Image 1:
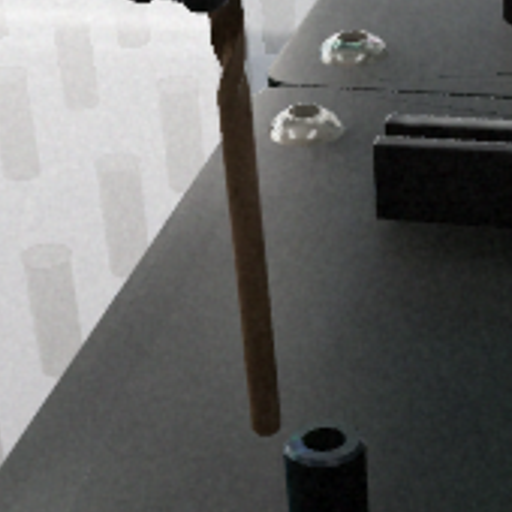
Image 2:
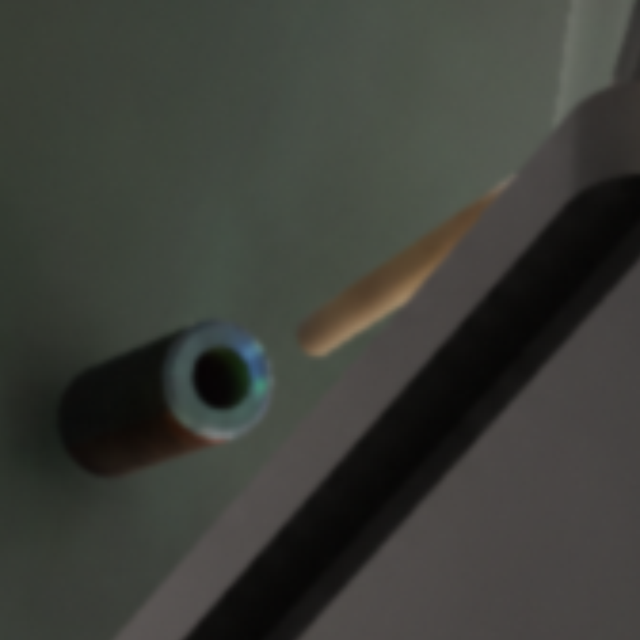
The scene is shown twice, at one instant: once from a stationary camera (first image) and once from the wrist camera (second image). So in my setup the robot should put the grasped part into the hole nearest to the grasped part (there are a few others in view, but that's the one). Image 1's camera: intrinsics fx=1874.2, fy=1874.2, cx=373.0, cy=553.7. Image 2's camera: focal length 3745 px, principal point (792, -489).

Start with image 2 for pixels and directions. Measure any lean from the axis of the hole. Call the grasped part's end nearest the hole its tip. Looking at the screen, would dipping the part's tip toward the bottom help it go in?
No
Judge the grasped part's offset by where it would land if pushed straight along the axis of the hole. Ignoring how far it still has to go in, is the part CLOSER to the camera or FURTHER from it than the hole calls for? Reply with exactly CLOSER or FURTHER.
FURTHER
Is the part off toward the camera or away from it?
away
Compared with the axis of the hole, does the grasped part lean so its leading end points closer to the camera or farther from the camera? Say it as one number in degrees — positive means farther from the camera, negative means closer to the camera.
-2.4
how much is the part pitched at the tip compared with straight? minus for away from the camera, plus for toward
+2.4°
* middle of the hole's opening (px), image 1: (324, 439)
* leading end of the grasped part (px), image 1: (266, 428)
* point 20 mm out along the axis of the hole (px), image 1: (308, 206)
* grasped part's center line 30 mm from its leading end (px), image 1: (232, 75)
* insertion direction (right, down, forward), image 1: [0.04, 0.80, 0.60]
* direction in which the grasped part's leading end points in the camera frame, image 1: [0.04, 0.72, 0.69]
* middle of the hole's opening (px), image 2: (221, 378)
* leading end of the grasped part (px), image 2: (312, 336)
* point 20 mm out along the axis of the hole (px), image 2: (394, 312)
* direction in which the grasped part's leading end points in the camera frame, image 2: [-0.53, 0.45, 0.71]
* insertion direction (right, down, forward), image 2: [-0.55, 0.34, 0.76]
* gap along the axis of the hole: 2.5 mm
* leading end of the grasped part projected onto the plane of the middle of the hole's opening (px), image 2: (292, 344)
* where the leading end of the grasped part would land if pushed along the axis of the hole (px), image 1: (269, 455)
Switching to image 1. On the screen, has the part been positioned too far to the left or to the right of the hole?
It has been positioned too far to the left.
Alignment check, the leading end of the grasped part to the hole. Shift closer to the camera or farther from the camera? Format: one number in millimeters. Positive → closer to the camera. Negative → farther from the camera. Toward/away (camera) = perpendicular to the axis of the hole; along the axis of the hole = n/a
-1.7
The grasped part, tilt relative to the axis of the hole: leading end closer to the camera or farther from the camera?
farther
